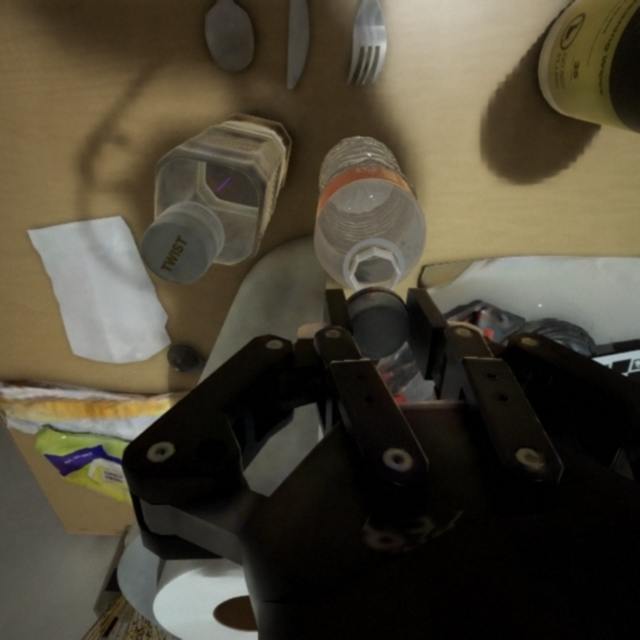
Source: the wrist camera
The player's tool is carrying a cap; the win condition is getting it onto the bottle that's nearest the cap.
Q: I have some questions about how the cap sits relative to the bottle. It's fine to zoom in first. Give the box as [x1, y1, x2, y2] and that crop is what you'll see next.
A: [310, 230, 460, 380]
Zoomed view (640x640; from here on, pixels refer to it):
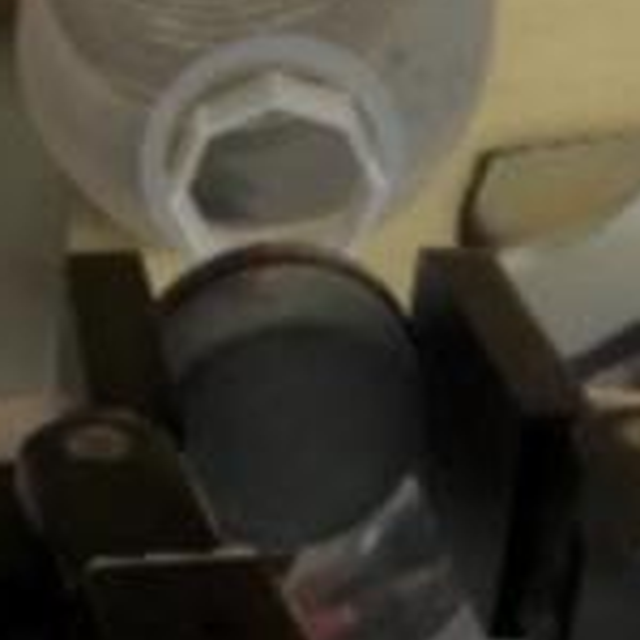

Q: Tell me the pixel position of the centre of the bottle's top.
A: x=277, y=196

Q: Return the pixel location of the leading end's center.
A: x=269, y=382

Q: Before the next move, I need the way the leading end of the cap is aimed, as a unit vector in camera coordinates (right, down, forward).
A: [-0.05, -0.46, 0.88]

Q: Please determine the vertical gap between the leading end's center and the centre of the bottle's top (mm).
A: 34.9 mm

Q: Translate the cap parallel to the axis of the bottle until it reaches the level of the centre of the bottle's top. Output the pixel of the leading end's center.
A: x=246, y=219

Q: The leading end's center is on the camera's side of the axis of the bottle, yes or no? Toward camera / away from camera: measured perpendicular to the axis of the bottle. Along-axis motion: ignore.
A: No

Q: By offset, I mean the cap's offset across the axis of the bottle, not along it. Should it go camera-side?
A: Yes.

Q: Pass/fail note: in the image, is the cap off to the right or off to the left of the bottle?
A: Off to the left

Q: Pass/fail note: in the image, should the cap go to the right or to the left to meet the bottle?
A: To the right

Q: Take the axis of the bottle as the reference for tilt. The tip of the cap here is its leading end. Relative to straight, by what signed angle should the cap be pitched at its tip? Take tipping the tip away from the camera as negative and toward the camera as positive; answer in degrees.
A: +4°

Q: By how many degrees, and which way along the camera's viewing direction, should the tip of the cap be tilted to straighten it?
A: 4° toward the camera

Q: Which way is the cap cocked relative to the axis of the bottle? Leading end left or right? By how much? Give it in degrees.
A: Left, 6°

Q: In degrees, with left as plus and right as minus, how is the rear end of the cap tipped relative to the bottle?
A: -6°

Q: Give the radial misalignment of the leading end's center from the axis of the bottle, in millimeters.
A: 4.5 mm
